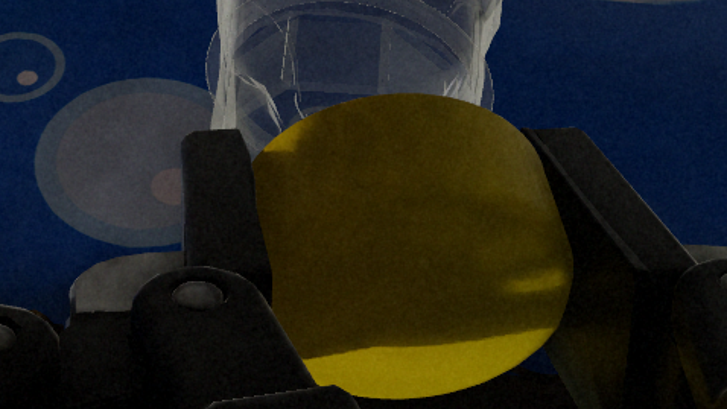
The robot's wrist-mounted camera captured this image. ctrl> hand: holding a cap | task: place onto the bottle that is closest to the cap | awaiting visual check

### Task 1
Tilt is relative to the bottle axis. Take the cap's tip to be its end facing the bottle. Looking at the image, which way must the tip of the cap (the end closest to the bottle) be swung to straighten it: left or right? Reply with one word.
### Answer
right
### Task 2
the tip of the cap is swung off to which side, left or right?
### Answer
left
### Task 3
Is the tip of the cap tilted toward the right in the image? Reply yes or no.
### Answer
no
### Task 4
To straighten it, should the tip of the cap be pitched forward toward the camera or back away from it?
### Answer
The tip should be pitched forward toward the camera.
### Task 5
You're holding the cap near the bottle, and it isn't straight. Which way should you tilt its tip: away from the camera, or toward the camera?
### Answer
toward
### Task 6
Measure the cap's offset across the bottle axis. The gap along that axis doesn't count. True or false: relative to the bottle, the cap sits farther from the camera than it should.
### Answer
False
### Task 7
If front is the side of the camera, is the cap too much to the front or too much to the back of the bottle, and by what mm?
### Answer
Too much to the front, 1.0 mm.
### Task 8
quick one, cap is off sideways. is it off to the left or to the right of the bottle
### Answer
to the right
